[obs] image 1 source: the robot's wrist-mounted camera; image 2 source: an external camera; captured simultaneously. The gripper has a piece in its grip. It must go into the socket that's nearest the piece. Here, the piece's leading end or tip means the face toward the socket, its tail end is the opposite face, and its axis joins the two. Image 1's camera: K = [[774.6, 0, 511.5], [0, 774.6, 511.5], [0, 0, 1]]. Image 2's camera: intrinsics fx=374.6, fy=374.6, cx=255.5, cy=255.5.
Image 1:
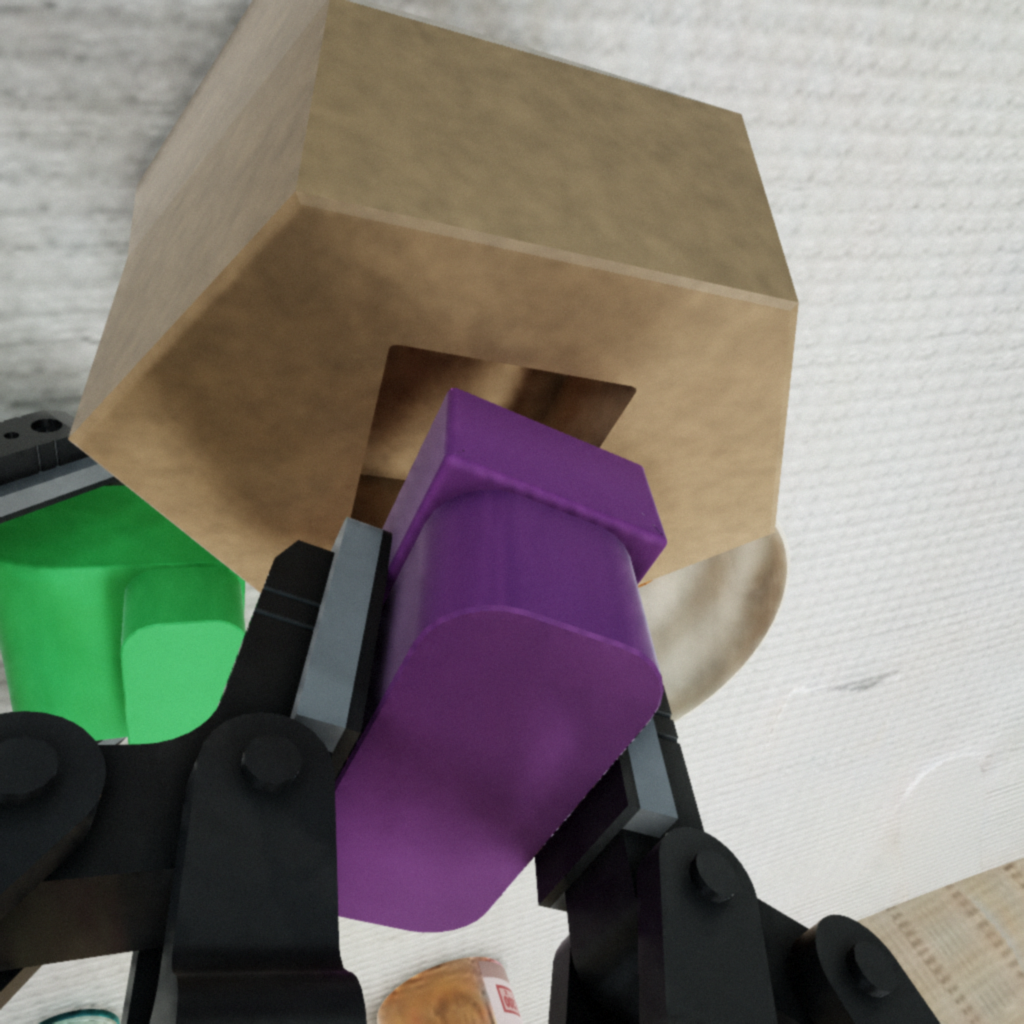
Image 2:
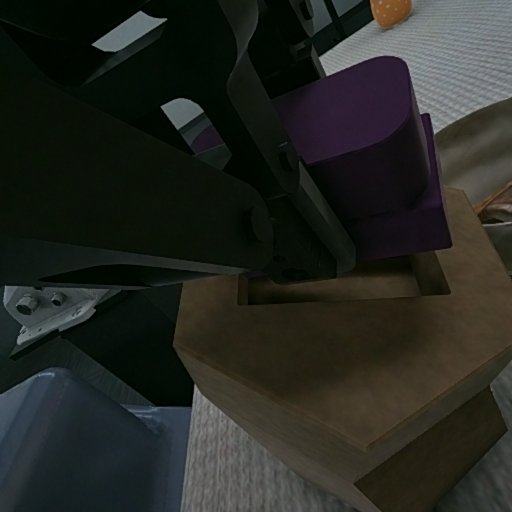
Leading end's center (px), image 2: x=335, y=222
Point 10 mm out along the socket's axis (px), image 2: x=336, y=238
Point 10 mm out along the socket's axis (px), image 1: x=462, y=545
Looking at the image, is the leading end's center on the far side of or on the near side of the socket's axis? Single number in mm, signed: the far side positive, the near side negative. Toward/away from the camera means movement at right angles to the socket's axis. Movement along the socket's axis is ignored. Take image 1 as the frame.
-0.6
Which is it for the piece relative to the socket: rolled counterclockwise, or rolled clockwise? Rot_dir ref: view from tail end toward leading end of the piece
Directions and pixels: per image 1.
Clockwise
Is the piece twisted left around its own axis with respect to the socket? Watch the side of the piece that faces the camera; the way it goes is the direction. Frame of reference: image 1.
No
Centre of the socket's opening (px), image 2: x=334, y=257
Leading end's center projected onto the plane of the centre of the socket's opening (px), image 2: x=333, y=258
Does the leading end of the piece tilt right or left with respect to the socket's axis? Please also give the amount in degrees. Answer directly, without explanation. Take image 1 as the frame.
Right, 1°
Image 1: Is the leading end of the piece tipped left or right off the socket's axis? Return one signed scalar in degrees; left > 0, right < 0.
-1
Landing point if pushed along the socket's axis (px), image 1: x=462, y=492
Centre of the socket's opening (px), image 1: x=463, y=494
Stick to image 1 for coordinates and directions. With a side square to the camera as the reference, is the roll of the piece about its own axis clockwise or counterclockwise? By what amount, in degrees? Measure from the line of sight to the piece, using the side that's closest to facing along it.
Clockwise, 23°
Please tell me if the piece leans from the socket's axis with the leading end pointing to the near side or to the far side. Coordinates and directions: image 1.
Far side
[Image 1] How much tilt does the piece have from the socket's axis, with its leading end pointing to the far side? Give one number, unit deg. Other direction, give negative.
25
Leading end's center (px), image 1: x=461, y=586
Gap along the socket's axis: 17.7 mm
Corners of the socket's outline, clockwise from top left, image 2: x=240, y=228, x=420, y=215, x=452, y=294, x=236, y=306
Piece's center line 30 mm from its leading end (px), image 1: x=457, y=737
